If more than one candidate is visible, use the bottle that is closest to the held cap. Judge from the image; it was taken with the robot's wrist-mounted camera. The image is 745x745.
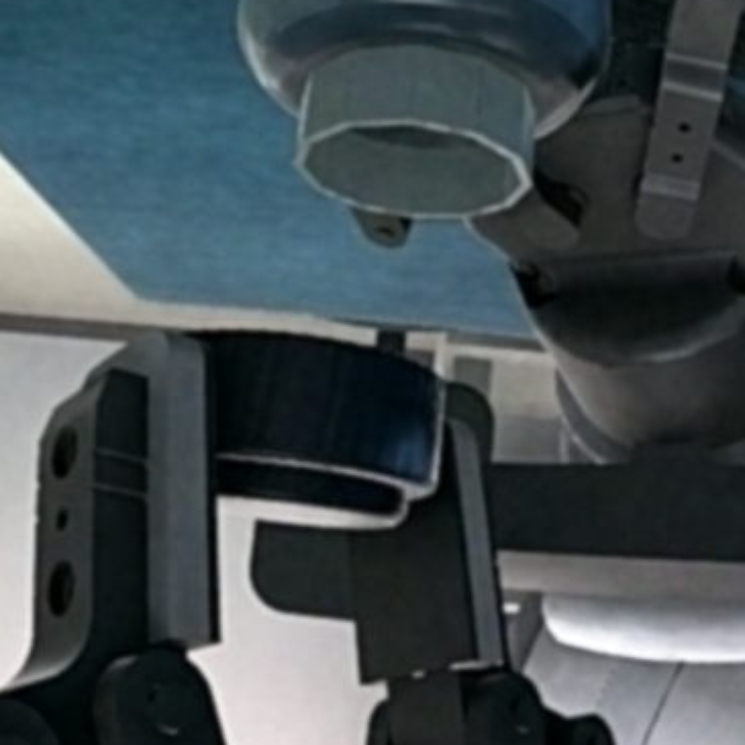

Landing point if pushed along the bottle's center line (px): [322, 155]
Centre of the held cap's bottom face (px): [295, 368]
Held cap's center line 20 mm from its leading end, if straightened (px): [277, 511]
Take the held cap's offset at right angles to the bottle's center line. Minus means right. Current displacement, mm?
13 mm
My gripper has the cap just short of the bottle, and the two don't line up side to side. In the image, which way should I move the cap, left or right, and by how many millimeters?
Right, 13 mm
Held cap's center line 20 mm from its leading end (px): [276, 511]
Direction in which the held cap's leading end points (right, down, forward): [0.12, -0.97, 0.20]
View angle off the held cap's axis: 77 deg
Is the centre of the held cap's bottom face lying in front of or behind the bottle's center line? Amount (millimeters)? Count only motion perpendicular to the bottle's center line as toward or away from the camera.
In front, 3 mm
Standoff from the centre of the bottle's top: 32 mm
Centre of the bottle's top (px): [411, 174]
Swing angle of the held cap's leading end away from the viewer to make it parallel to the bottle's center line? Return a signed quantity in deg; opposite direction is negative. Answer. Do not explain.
-1
